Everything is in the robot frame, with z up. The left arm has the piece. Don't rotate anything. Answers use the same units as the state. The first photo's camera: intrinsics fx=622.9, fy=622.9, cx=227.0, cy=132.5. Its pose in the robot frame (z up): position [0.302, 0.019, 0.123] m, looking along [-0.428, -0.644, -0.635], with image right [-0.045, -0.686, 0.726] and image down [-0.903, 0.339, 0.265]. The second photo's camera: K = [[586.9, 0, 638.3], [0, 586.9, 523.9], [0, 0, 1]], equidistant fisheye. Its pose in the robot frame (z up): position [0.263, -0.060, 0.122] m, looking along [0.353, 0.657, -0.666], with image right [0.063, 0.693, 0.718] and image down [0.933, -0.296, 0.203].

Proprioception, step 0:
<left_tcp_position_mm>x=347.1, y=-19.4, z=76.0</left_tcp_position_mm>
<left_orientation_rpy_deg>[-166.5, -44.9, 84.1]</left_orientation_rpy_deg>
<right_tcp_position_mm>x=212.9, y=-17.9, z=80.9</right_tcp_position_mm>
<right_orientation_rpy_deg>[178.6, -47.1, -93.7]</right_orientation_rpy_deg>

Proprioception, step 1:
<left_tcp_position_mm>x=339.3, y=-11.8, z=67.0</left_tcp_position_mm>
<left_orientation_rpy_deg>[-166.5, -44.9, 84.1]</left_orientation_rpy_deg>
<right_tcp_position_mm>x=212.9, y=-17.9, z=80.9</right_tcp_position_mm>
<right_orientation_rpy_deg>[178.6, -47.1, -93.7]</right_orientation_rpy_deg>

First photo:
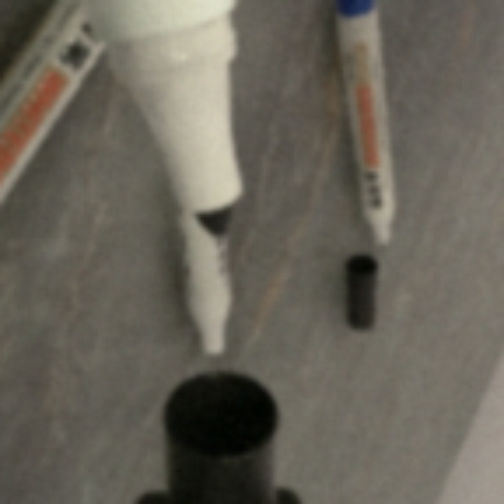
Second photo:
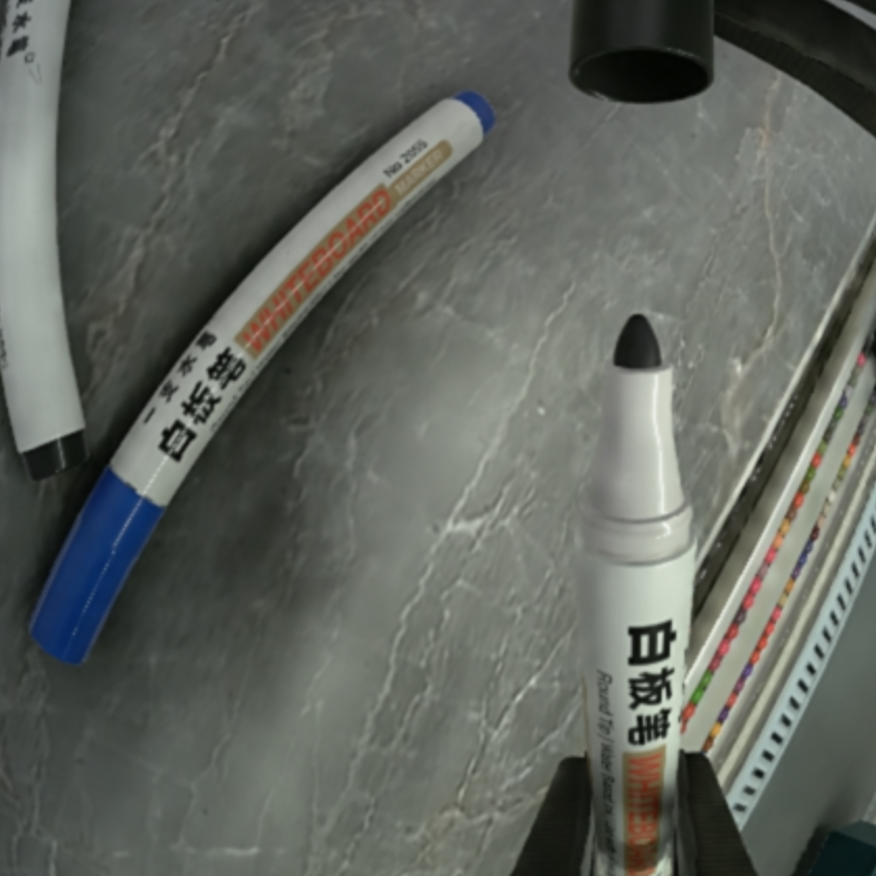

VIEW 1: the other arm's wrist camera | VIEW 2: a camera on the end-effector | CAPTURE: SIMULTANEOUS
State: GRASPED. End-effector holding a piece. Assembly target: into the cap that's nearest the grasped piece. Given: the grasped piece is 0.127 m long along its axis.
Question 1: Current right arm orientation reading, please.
[178.6, -47.1, -93.7]
